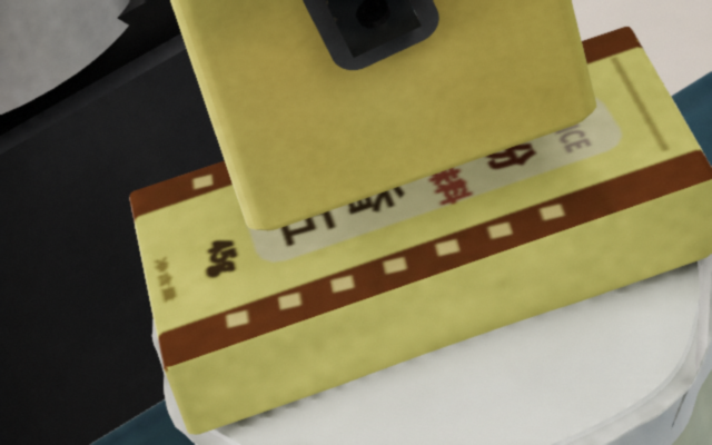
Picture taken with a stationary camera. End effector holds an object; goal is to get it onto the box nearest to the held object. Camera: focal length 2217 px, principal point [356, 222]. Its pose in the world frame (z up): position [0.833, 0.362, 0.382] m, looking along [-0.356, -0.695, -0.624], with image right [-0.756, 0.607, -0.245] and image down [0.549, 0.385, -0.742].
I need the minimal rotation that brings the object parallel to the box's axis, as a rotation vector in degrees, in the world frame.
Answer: [0, 0, 0]
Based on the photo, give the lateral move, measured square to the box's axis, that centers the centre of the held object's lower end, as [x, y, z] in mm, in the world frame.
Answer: [6.9, 8.0, 0.0]
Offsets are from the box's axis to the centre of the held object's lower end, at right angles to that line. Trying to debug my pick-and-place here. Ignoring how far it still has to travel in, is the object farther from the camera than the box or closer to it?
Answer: Farther
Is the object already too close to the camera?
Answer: No
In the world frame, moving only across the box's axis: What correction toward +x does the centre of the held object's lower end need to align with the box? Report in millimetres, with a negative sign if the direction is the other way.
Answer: 6.9
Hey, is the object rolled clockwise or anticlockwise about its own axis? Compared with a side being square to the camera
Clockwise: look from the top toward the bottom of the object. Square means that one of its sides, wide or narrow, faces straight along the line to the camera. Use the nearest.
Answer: anticlockwise
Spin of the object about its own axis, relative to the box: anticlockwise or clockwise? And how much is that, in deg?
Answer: 1 degree anticlockwise
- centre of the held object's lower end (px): [388, 87]
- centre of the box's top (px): [408, 186]
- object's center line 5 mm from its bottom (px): [382, 68]
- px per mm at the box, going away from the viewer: 2.9
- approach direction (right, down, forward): [0.24, 0.74, 0.62]
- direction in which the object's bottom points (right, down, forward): [0.25, 0.74, 0.63]
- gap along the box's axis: 19.3 mm
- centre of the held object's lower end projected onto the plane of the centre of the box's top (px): [409, 155]
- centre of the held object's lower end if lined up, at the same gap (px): [387, 117]
